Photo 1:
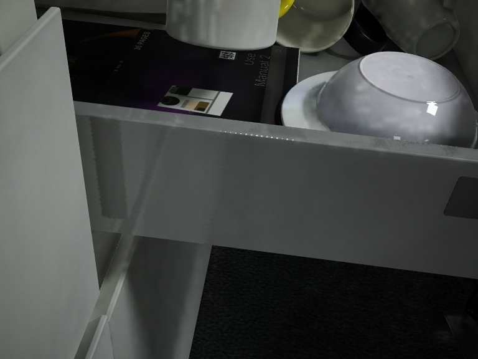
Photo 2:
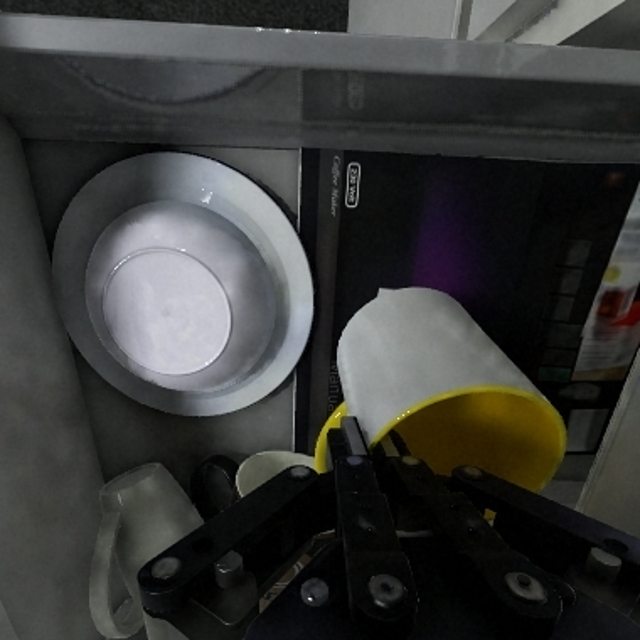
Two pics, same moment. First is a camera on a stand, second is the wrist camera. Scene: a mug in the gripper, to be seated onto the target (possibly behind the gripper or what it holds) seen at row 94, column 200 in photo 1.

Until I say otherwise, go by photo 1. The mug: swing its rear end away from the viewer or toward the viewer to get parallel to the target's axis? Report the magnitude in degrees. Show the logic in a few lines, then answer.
If it were straight, the mug would be seen about 65° from end-on
It's seen about 78° from end-on
Its rear end leans 78 - 65 = 13° away from the viewer, so its leading end points toward the viewer
Answer: 13 deg toward

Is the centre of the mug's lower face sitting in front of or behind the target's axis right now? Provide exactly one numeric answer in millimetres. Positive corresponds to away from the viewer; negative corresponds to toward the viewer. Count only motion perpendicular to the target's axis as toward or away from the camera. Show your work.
Photo 1: leading end at (220, 36), target at (200, 94)
Photo 2: leading end at (403, 351), target at (402, 327)
Let g be the gap along the axis, d the offset away from photo 1's camera, and s the offset to the right in photo 1
s ≈ 13.6 mm
In photo 1 it looks 42.4 mm out along the axis: 0.86 g + 0.51 d - 0.01 s = 42.4
In photo 2 it looks 10.1 mm across the axis (down is positive): 0.71 d + 0.7 s = 10.1
Solving: g = 49.0 mm, d = 0.8 mm
Answer: +0.8

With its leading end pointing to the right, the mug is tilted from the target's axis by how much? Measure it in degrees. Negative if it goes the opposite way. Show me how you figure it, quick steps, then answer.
Leading end at (220, 36)
20 mm back along its center line: (223, 8)
If it were straight, that would be at (222, 9)
The difference has a component of 1.2 px to the right
At about 1.41 px/mm, that's 1.2 / 1.41 = 0.9 mm
Its rear end leans asin(0.9 / 20) = 3° that way, so its leading end points to the left
Answer: -3

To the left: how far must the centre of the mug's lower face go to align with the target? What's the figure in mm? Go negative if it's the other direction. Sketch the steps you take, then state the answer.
Leading end at (220, 36), target at (200, 94)
Gap along the axis ≈ 49.0 mm
Pushed straight on, it lands at (217, 95)
Its miss has a component of 17.3 px to the right
Scale that way ≈ 1.27 px/mm
Offset = 17.3 / 1.27 = 13.6 mm
Answer: +13.6
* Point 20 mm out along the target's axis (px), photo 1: (201, 71)
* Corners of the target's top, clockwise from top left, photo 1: (140, 28), (300, 48), (290, 194), (53, 162)
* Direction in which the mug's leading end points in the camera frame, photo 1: [-0.11, 0.88, 0.46]
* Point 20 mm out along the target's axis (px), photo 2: (411, 334)
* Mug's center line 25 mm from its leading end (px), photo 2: (414, 374)
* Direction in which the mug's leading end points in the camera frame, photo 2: [-0.05, -0.60, 0.79]
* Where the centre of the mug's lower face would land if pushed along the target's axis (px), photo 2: (383, 330)

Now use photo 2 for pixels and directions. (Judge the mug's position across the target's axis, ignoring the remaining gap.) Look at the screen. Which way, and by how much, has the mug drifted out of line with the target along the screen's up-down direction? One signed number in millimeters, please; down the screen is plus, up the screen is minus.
+2.2 mm

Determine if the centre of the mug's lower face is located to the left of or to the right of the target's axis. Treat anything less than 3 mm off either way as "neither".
Left
